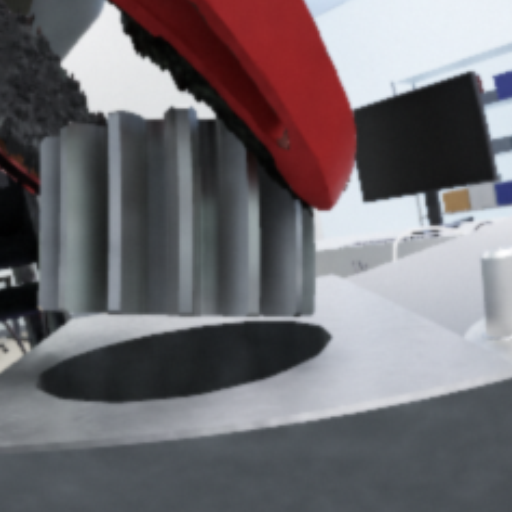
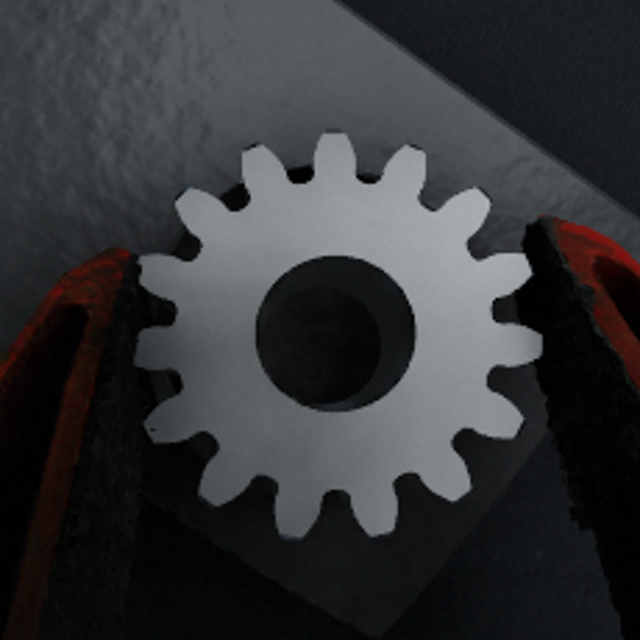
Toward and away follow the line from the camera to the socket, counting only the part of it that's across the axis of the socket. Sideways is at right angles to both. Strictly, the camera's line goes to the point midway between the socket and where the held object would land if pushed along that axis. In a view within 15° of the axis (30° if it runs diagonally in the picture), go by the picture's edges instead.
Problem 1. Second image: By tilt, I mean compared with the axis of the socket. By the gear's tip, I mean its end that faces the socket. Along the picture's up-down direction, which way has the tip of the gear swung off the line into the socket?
Downward
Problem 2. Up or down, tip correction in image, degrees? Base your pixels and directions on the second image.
Up 13°
